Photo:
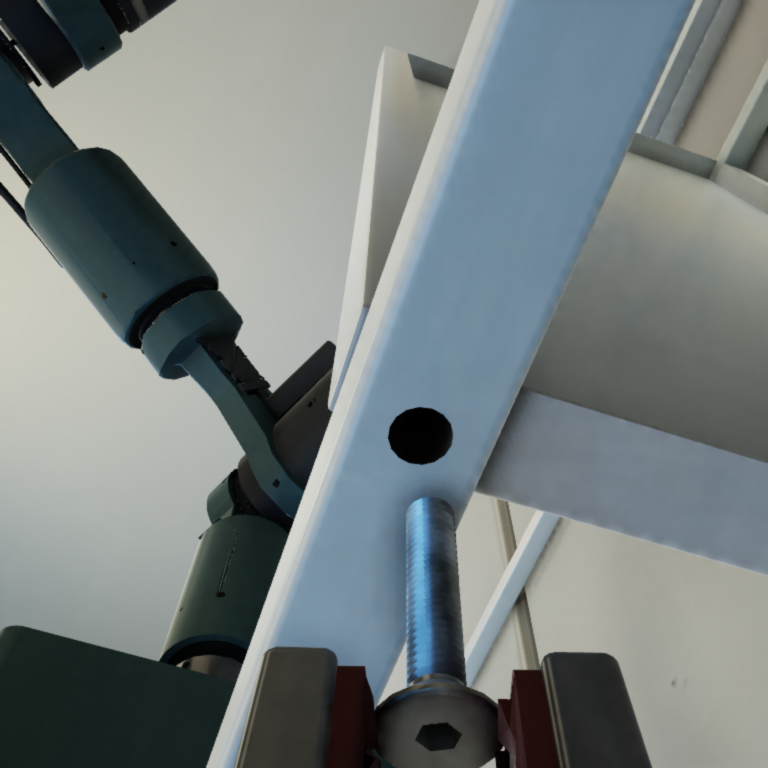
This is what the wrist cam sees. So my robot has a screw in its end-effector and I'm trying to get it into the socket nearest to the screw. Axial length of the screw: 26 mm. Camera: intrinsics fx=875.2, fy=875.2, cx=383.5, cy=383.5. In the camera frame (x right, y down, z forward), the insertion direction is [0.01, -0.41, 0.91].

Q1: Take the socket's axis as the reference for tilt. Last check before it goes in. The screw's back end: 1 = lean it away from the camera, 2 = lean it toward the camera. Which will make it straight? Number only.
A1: 2
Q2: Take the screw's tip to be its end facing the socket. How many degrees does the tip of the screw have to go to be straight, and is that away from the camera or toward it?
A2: 7°, away from the camera
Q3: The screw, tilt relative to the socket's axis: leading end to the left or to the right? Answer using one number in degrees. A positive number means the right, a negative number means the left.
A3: 1
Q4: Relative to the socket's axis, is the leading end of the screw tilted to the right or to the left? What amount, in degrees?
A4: Right, 1°
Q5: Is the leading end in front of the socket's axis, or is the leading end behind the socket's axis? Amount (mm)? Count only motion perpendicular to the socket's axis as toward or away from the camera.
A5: Behind, 7.3 mm
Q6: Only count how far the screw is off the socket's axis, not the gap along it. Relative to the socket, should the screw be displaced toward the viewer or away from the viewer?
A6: Toward the viewer
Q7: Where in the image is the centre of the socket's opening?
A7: [420, 436]
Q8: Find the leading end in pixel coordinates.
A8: [430, 511]
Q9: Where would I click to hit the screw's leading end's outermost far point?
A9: [431, 530]
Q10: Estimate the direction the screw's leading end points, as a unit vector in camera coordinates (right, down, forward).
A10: [0.02, -0.53, 0.85]
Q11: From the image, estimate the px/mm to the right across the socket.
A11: 10.2
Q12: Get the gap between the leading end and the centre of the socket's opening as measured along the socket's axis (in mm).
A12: 2.4 mm
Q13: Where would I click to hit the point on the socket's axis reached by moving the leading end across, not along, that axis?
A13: [421, 447]
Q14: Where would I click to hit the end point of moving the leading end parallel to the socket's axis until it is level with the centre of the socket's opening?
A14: [429, 499]
